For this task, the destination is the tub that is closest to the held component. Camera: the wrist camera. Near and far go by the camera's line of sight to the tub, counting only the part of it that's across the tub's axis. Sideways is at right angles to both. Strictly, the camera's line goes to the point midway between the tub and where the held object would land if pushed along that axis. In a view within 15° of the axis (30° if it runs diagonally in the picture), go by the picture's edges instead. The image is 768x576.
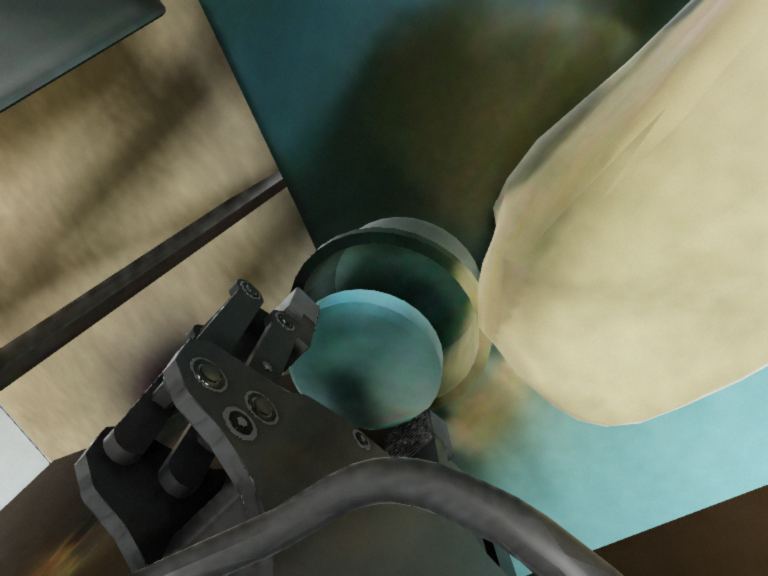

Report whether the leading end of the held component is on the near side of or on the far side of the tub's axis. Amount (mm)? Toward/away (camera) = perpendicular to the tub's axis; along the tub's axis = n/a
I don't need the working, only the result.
Near side, 9.8 mm
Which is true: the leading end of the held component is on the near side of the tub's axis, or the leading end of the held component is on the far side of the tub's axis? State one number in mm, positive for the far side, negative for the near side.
-9.8
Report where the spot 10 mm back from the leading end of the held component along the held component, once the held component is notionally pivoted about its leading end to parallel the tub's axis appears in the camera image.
(358, 370)
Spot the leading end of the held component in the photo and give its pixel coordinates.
(368, 351)
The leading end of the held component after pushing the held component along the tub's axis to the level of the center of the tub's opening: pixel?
(392, 305)
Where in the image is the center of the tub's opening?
(385, 329)
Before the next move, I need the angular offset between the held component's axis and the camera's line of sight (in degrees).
37 degrees
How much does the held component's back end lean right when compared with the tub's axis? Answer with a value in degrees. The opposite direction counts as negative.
6
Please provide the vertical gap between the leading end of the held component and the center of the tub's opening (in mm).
28.5 mm
